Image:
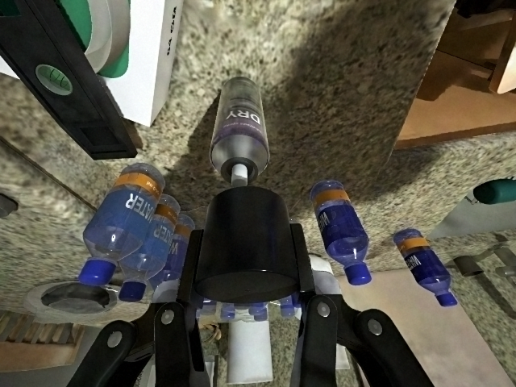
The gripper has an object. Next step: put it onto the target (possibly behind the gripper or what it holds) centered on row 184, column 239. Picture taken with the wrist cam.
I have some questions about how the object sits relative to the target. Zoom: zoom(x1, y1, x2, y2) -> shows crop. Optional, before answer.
zoom(180, 160, 310, 290)
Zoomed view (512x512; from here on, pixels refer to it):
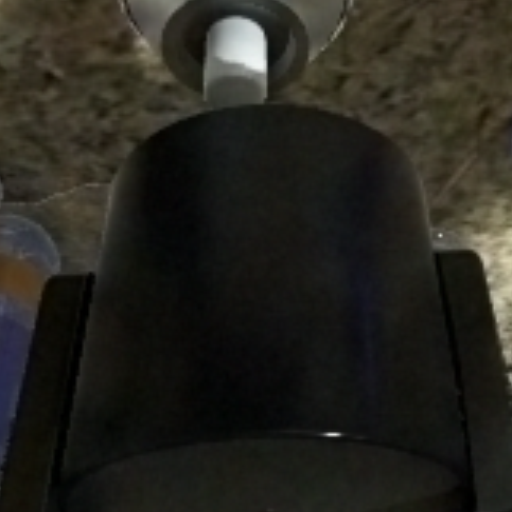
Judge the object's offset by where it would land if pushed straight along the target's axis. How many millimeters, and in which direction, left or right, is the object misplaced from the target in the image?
6.0 mm, right
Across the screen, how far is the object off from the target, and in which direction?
6.0 mm to the right
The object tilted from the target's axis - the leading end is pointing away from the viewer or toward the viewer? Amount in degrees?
0°
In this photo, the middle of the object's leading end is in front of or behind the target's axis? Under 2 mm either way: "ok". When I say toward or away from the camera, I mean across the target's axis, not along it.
ok
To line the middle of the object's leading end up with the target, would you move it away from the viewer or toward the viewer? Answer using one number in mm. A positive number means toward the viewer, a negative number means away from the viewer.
-1.0
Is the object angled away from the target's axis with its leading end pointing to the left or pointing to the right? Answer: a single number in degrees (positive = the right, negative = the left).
1
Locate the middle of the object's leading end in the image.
(269, 211)
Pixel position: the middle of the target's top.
(235, 98)
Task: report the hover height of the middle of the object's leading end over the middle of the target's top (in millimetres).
27.4 mm
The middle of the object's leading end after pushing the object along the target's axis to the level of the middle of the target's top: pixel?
(266, 94)
